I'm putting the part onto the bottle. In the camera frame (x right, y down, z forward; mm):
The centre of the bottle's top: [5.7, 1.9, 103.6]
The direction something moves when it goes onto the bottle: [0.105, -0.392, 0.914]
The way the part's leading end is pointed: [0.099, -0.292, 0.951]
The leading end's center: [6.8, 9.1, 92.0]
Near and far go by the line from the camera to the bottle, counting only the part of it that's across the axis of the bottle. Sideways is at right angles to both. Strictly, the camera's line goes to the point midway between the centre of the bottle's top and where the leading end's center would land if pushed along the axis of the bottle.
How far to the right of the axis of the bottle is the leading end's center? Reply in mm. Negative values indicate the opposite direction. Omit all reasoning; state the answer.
2.7

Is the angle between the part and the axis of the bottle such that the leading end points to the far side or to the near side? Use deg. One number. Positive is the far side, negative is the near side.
6

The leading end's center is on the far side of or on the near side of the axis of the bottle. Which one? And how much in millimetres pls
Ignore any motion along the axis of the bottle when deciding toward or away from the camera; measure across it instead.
1.9 mm to the far side
